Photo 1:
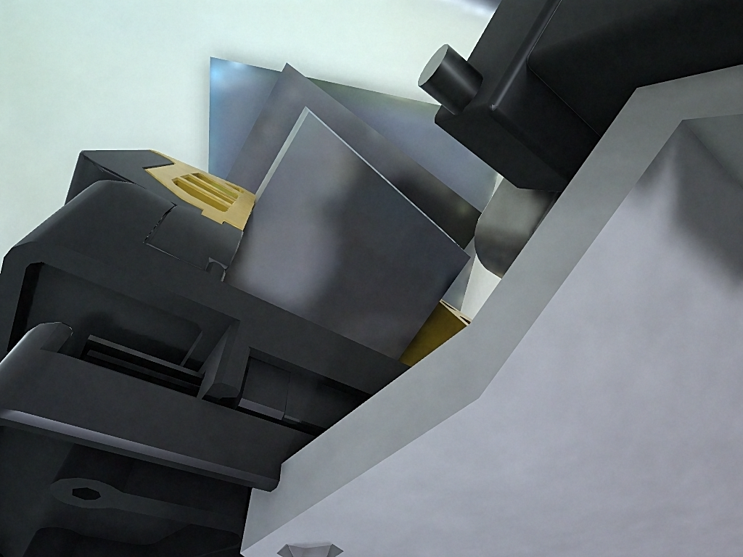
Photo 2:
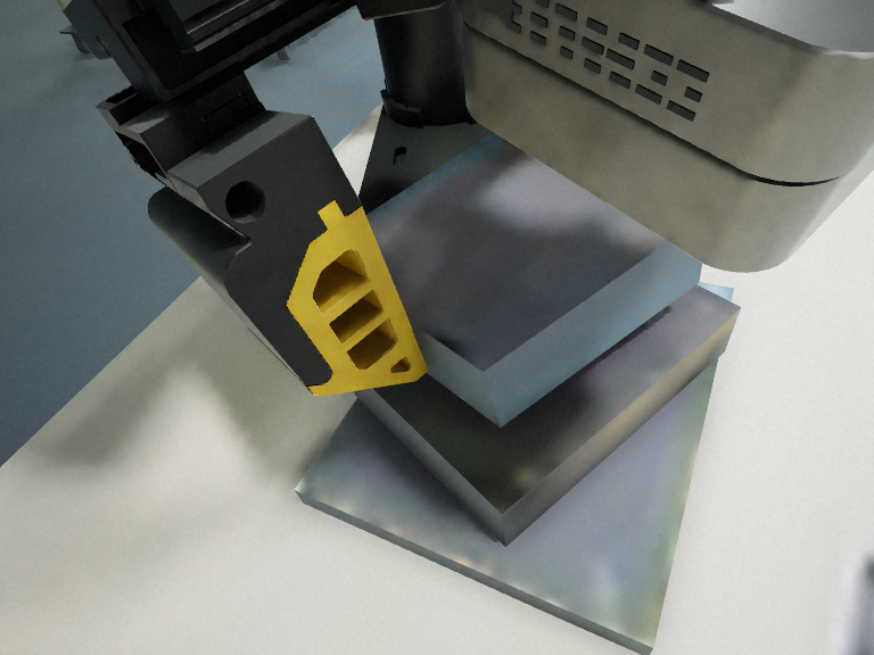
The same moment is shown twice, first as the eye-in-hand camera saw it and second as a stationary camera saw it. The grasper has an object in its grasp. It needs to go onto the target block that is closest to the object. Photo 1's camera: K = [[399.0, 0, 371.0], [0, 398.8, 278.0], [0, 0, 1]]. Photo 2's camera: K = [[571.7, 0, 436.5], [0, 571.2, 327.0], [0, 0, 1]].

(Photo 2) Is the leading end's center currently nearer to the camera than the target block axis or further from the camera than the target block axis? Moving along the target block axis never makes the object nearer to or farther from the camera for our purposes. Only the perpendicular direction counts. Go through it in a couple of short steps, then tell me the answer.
Photo 2: leading end at (505, 296), target block at (535, 332)
Photo 1: leading end at (335, 256), target block at (347, 225)
Let g be the gap along the axis, d the offset away from photo 2's camera, and s the offset to the right in photo 2
s ≈ -8.2 mm
In photo 2 it looks 10.3 mm out along the axis: 0.66 g + 0.75 d + 0.03 s = 10.3
In photo 1 it looks -7.1 mm across the axis (right is positive): -1.0 d + 0.01 s = -7.1
Solving: g = 8.0 mm, d = 7.0 mm
Answer: Further
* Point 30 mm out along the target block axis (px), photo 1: (352, 248)
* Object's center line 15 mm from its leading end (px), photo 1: (339, 273)
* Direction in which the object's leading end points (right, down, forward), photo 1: [-0.18, -0.44, 0.88]
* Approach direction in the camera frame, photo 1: [-0.12, -0.36, 0.93]
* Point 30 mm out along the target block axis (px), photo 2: (535, 252)
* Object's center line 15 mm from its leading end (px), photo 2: (497, 258)
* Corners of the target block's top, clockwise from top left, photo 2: (338, 355), (554, 209), (741, 307), (504, 524)
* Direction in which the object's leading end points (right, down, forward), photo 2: [0.23, 0.62, 0.75]
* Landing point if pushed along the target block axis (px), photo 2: (506, 315)
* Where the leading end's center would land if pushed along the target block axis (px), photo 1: (334, 249)

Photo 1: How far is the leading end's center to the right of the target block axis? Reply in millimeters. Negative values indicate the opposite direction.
-6.3

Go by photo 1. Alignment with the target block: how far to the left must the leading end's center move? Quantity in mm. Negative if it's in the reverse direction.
-6.3
